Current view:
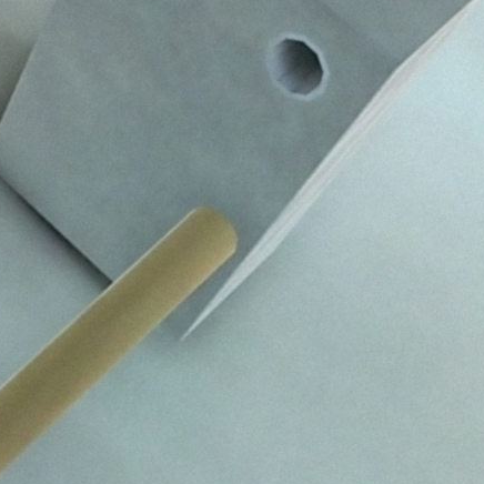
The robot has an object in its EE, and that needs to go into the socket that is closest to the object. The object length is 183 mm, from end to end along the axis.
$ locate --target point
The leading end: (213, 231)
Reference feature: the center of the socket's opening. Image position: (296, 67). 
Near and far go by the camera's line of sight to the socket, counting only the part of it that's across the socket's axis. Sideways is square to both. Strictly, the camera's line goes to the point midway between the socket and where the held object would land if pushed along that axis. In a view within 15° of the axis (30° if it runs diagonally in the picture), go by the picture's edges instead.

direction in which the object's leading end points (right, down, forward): [0.60, -0.59, 0.55]
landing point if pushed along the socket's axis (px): (338, 117)

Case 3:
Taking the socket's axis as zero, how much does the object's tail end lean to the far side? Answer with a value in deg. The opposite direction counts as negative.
3

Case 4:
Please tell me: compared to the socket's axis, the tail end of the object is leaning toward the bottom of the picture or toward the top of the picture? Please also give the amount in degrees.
down, 1°
